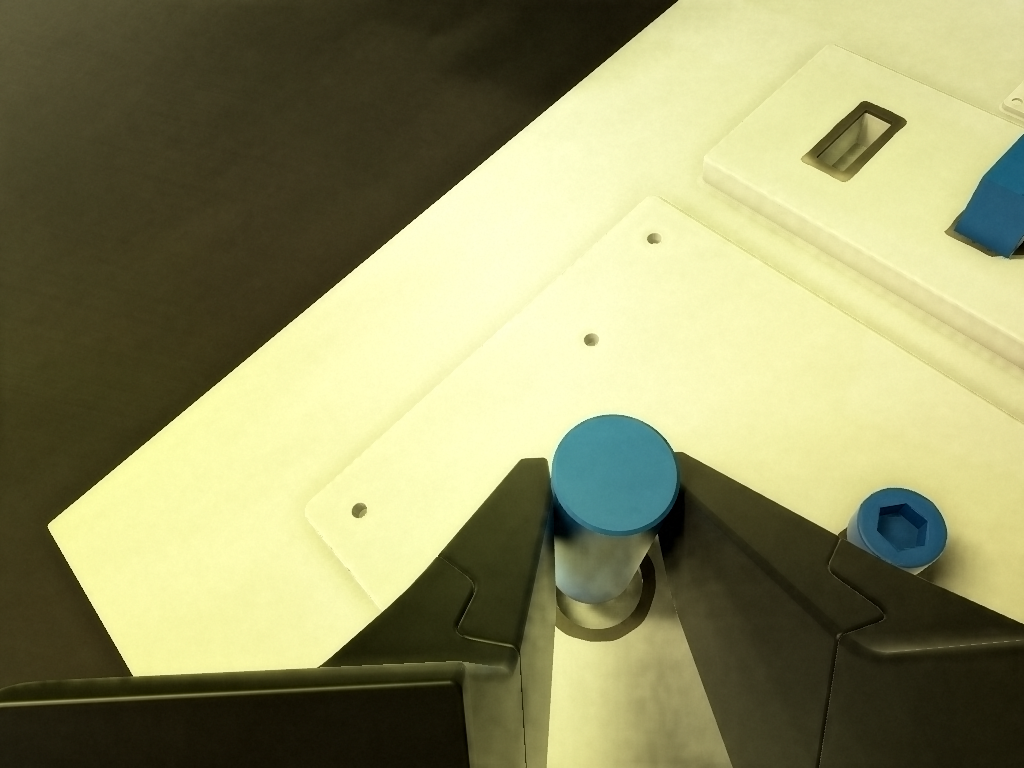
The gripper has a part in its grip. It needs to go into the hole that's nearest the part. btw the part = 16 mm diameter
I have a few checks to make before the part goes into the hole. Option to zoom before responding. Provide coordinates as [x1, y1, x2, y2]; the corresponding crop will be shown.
[450, 460, 730, 740]
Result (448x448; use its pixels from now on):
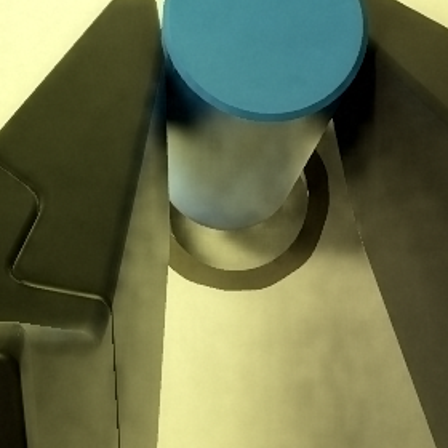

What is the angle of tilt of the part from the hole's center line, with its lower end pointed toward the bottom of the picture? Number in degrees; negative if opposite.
-1

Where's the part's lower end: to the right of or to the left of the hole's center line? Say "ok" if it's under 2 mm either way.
ok

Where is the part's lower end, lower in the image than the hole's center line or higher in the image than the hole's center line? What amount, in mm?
3.2 mm higher

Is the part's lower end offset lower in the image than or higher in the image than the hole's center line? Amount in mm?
3.2 mm higher

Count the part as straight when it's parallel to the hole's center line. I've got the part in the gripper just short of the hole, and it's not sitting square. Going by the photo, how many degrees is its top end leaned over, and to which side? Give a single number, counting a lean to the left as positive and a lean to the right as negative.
-8°

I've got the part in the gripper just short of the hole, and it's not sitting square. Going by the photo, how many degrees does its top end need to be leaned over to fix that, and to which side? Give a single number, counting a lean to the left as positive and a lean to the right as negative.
8°
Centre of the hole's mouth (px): x=233, y=194
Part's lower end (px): x=225, y=160
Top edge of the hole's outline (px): x=229, y=121
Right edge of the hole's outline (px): x=308, y=191
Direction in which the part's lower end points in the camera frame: [0.03, 0.44, 0.90]
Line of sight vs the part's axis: 13°
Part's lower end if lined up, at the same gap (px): x=231, y=188
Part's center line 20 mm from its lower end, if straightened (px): x=209, y=110
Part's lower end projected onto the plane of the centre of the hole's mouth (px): x=227, y=166
